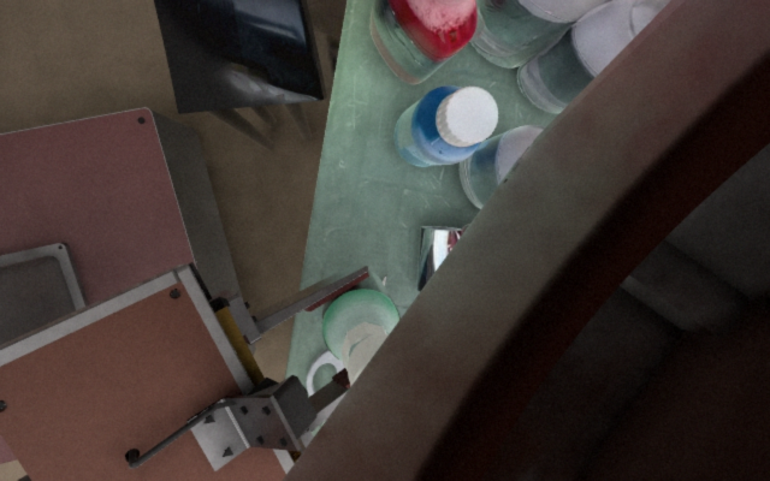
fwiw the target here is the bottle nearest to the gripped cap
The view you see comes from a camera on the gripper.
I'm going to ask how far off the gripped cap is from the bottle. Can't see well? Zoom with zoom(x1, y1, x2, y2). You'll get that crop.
zoom(330, 300, 460, 430)
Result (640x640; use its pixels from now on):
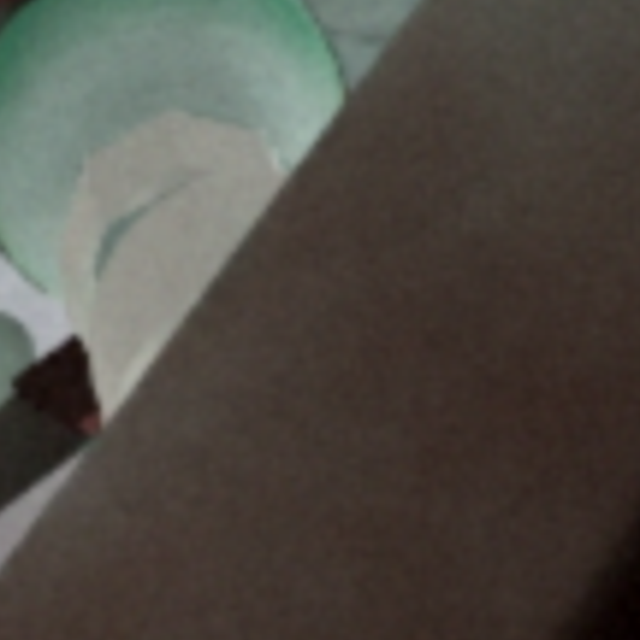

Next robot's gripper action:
Swing the gripped cap's tail end 4° farther from the camera, pivoting on its leading end. Shift the gripped cap 4.0 mm left and 3.0 mm closer to the camera. Then push it straight on.
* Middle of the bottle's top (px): (199, 293)
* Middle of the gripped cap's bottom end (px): (251, 324)
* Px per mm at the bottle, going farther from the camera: 9.7
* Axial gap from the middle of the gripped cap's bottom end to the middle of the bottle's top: 3.5 mm
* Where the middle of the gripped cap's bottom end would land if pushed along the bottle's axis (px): (247, 309)
